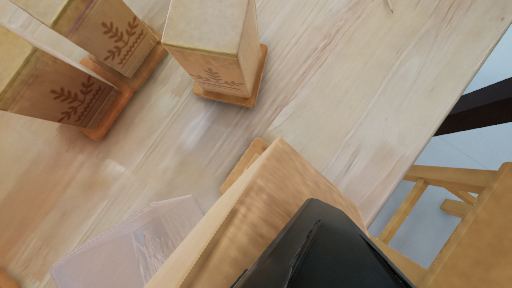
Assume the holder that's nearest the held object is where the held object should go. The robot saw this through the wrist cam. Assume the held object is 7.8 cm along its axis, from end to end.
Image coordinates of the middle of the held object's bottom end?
[283, 205]
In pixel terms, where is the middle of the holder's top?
[262, 188]
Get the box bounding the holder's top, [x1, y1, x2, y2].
[225, 151, 299, 227]
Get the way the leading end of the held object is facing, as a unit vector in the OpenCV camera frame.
[0.23, -0.24, 0.94]
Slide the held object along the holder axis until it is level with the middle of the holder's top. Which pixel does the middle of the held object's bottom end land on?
[279, 194]
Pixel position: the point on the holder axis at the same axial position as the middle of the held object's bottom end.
[258, 198]
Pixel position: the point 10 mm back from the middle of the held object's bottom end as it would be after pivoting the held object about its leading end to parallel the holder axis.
[284, 210]
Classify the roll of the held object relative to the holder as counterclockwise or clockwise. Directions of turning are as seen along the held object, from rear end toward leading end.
Clockwise
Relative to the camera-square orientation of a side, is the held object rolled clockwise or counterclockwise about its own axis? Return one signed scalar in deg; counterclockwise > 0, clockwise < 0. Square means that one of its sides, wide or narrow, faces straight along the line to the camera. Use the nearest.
-29.1
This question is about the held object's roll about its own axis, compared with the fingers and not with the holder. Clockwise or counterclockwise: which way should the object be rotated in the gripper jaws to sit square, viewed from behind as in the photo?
Counterclockwise
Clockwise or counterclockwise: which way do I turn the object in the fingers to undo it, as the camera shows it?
counterclockwise
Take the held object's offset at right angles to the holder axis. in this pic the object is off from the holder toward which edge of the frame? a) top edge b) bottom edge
b
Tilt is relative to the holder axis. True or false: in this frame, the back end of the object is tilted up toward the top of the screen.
False
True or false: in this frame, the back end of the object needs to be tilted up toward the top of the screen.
True
